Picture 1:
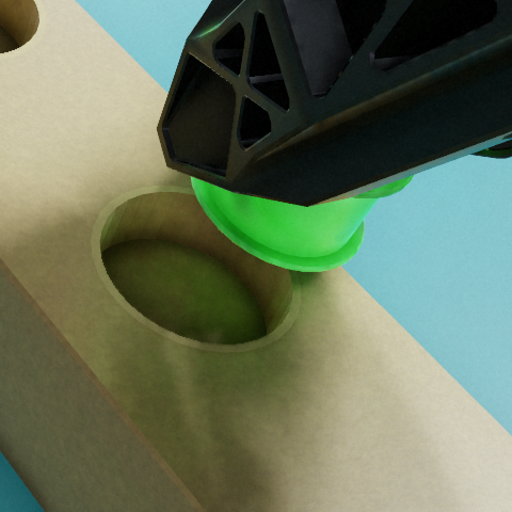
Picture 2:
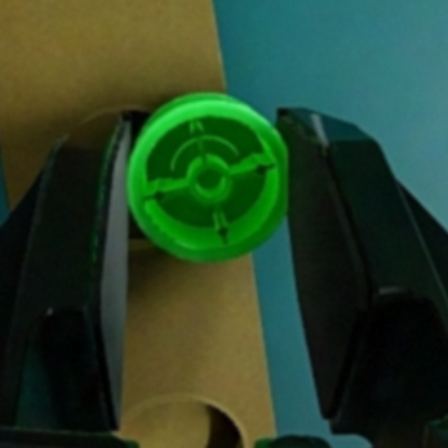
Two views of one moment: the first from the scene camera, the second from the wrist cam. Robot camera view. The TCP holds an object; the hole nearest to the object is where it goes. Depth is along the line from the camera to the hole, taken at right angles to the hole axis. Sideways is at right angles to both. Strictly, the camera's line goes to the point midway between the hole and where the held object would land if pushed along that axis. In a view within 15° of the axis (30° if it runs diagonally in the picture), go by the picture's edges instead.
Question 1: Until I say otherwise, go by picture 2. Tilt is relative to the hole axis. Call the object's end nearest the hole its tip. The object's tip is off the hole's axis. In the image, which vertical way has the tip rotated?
Up

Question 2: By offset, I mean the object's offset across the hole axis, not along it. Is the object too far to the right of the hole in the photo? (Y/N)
Y

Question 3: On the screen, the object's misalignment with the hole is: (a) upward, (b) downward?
(a) upward

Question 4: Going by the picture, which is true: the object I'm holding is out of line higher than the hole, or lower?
higher
